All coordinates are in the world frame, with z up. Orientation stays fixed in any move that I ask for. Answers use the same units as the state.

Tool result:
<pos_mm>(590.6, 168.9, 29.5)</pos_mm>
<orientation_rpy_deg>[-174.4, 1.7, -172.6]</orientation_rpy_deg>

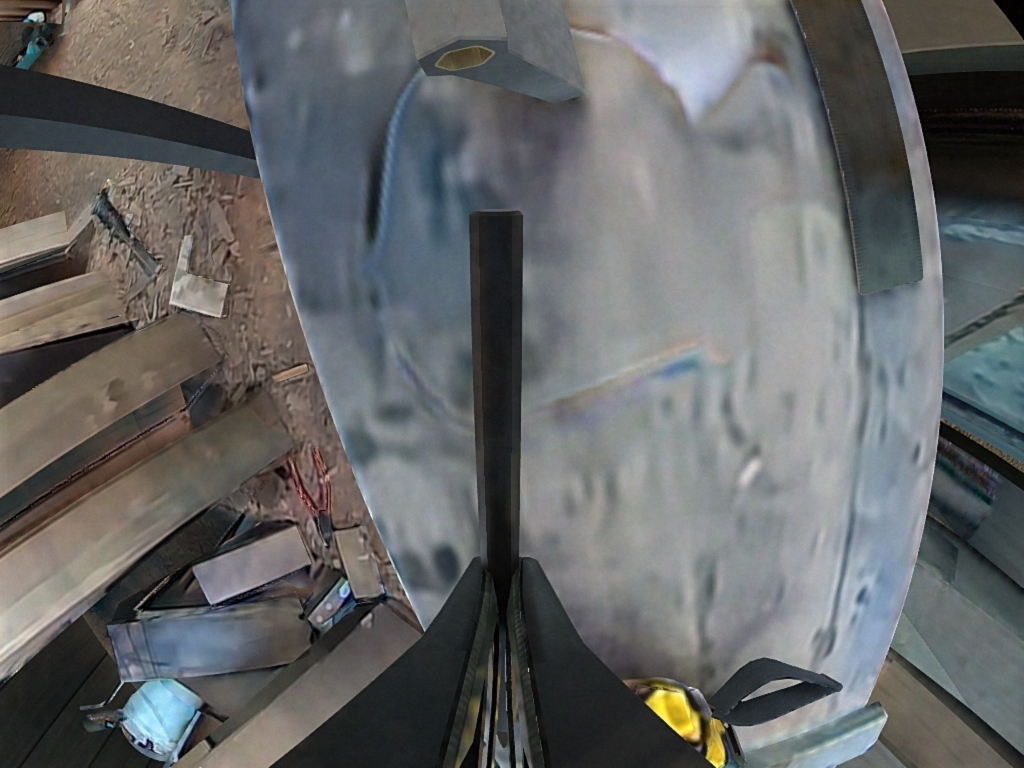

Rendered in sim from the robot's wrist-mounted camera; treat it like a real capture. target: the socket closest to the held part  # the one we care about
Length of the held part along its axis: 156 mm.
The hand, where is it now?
(590.6, 168.9, 29.5)
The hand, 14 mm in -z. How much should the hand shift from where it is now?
(0.0, 0.0, -14.0)
